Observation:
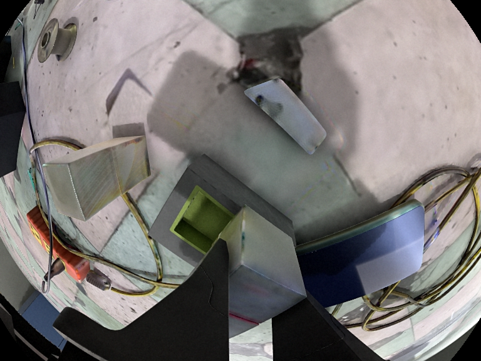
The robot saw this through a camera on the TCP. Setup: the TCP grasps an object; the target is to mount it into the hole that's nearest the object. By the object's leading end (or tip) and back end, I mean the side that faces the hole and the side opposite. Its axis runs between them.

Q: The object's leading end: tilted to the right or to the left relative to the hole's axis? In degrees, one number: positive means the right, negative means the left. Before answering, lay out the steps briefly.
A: Leading end at (252, 240)
30 mm back along its center line: (252, 280)
If it were straight, that would be at (247, 279)
The difference has a component of 5.6 px to the right
At about 2.09 px/mm, that's 5.6 / 2.09 = 2.7 mm
Its back end leans asin(2.7 / 30) = 5° that way, so its leading end points to the left
=> -5

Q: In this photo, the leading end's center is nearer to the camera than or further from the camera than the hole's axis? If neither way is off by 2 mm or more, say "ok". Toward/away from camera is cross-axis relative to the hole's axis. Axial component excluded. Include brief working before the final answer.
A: Leading end at (252, 240), hole at (210, 230)
Gap along the axis ≈ 7.4 mm
Pushed straight in, it lands at (253, 232)
Its miss has a component of 10.0 px nearer to the camera
Scale that way ≈ 1.22 px/mm
Offset = 10.0 / 1.22 = 8.2 mm
=> nearer

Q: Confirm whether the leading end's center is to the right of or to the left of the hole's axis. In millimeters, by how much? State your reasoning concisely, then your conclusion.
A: Leading end at (252, 240), hole at (210, 230)
Gap along the axis ≈ 7.4 mm
Pushed straight in, it lands at (253, 232)
Its miss has a component of 41.8 px to the right
Scale that way ≈ 1.58 px/mm
Offset = 41.8 / 1.58 = 26.5 mm
=> 26.5 mm right
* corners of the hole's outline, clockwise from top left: (198, 190), (255, 232), (220, 262), (171, 228)
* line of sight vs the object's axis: 41°
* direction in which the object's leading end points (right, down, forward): [0.04, -0.38, 0.92]
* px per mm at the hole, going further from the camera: 1.2
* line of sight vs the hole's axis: 41°
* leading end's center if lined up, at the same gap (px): (207, 237)
